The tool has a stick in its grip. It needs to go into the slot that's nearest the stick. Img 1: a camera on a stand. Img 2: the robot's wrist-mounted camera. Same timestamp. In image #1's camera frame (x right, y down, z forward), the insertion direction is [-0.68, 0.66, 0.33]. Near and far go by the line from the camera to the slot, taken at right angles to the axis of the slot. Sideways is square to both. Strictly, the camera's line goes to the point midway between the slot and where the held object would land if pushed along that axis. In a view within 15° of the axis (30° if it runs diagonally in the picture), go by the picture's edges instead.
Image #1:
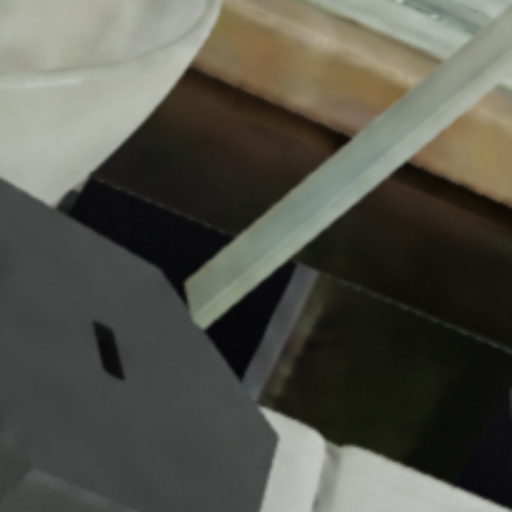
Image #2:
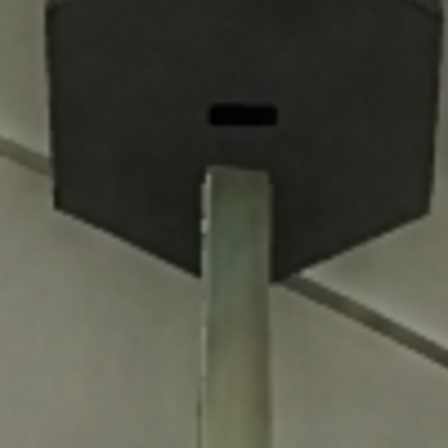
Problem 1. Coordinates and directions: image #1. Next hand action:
Tilt the stick's rear end 4° up in the image and 4° closer to the camera, pivoting on its leading end. Turn it 8° counterclockwise, as seen from its rear end. Shift the stick 2.0 mm up in the image and 1.1 mm closer to the camera. Then guide it straight in.
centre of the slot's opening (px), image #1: [108, 349]
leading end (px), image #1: [194, 305]
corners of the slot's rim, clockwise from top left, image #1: [91, 318], [112, 329], [125, 382], [103, 371]
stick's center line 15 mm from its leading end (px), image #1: [358, 166]
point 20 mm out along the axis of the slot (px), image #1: [303, 153]
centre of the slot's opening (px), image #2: [242, 115]
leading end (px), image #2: [237, 175]
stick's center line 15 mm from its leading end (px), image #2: [236, 283]
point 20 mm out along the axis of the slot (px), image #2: [238, 228]
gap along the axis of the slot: 6.5 mm
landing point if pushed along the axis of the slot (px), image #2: [238, 140]
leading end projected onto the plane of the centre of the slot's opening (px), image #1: [133, 365]

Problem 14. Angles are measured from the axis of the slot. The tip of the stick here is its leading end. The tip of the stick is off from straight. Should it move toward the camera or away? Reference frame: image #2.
away

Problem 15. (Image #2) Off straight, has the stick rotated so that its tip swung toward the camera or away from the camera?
Toward the camera
